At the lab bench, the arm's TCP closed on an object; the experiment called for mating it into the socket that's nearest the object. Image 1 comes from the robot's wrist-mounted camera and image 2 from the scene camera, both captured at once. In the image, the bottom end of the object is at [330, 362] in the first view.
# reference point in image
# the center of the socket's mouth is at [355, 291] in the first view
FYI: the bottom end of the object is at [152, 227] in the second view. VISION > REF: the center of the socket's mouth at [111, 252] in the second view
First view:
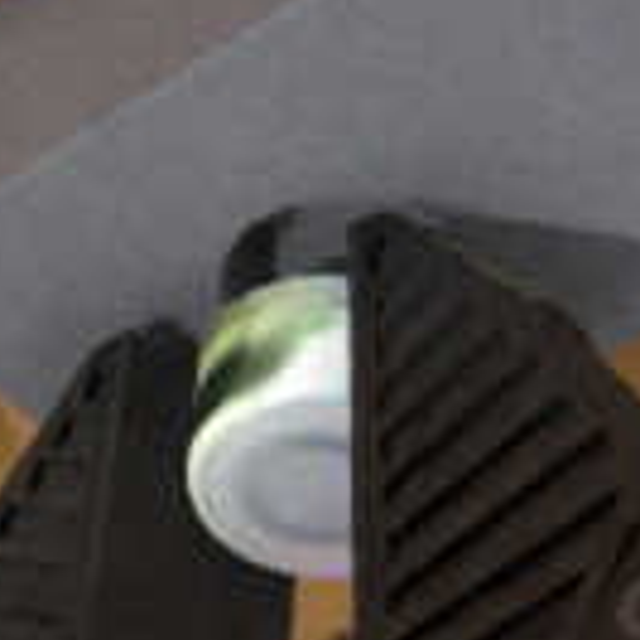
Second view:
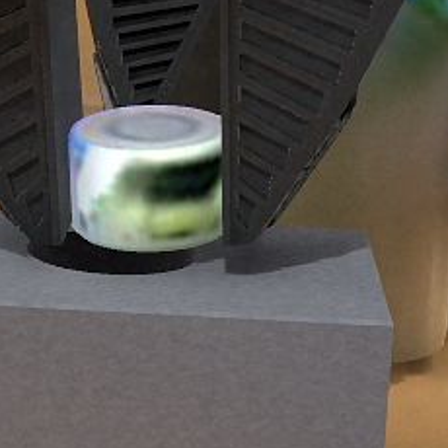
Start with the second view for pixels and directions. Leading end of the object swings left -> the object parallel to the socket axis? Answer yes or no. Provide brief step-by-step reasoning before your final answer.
Leading end at [152, 227]
10 mm back along its center line: [151, 160]
If it were straight, that would be at [157, 159]
The difference has a component of 5.6 px left
At about 7.12 px/mm, that's 5.6 / 7.12 = 0.8 mm
Its tail end leans asin(0.8 / 10) = 5° that way, so its leading end points right
=> Yes
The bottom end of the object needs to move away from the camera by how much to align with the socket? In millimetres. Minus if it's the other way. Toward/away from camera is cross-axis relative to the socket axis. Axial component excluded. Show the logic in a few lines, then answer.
The second view: leading end at [152, 227], socket at [111, 252]
The first view: leading end at [330, 362], socket at [355, 291]
Let g be the gap along the axis, d the offset away from the second view's camera, and s the offset to the right in the second view
s ≈ 5.6 mm
In the second view it looks 3.7 mm out along the axis: 0.97 g + 0.26 d = 3.7
In the first view it looks -1.9 mm across the axis (right is positive): 0.65 d - 0.76 s = -1.9
Solving: g = 2.8 mm, d = 3.6 mm
=> -3.6
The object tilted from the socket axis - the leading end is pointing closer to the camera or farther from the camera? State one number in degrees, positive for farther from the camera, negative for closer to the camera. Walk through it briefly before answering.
If it were straight, the object would be seen about 76° from end-on
It's seen about 71° from end-on
Its tail end leans 76 - 71 = 5° closer to the camera, so its leading end points farther from the camera
=> 5
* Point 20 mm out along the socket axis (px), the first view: [346, 482]
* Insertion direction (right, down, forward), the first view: [0.08, -0.68, 0.73]
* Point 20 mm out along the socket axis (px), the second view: [119, 113]
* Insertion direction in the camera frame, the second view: [-0.06, 0.97, 0.22]
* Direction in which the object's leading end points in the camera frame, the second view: [0.02, 0.96, 0.29]
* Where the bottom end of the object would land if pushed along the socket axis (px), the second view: [151, 247]
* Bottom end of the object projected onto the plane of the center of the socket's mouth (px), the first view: [331, 337]
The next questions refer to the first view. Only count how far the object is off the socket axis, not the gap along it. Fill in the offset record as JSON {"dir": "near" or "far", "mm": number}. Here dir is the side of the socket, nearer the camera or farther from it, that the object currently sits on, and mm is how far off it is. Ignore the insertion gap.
{"dir": "far", "mm": 6.4}
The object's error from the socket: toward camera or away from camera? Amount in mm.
Away from camera, 6.4 mm.
